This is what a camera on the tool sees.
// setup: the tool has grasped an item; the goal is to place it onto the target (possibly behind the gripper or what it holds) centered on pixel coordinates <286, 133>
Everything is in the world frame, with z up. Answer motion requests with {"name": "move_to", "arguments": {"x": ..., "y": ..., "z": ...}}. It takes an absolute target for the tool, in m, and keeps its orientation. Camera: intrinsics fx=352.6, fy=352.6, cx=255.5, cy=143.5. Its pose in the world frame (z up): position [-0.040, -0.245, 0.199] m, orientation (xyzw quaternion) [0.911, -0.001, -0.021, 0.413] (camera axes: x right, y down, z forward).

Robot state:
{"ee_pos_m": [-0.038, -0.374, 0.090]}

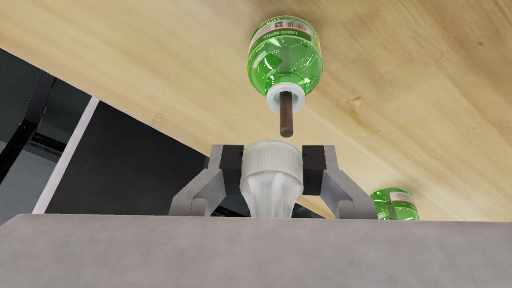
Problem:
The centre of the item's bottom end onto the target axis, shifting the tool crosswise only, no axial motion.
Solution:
{"name": "move_to", "arguments": {"x": -0.031, "y": -0.376, "z": 0.090}}
